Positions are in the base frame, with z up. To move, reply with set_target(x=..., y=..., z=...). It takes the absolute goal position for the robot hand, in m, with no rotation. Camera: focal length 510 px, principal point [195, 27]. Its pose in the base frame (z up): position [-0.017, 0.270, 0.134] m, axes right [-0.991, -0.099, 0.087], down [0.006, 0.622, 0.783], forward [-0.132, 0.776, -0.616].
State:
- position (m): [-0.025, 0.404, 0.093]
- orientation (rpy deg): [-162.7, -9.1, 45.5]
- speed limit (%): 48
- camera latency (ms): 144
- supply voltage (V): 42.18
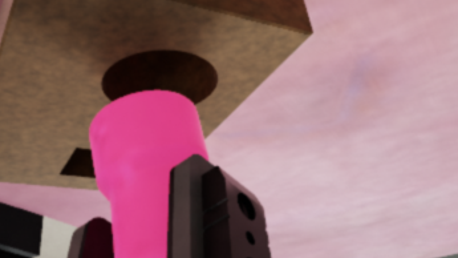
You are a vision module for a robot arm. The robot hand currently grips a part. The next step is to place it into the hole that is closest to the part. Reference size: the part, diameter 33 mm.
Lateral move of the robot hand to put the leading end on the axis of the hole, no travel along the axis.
set_target(x=-0.031, y=0.410, z=0.093)
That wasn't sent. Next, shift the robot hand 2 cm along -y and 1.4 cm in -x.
set_target(x=-0.039, y=0.384, z=0.093)
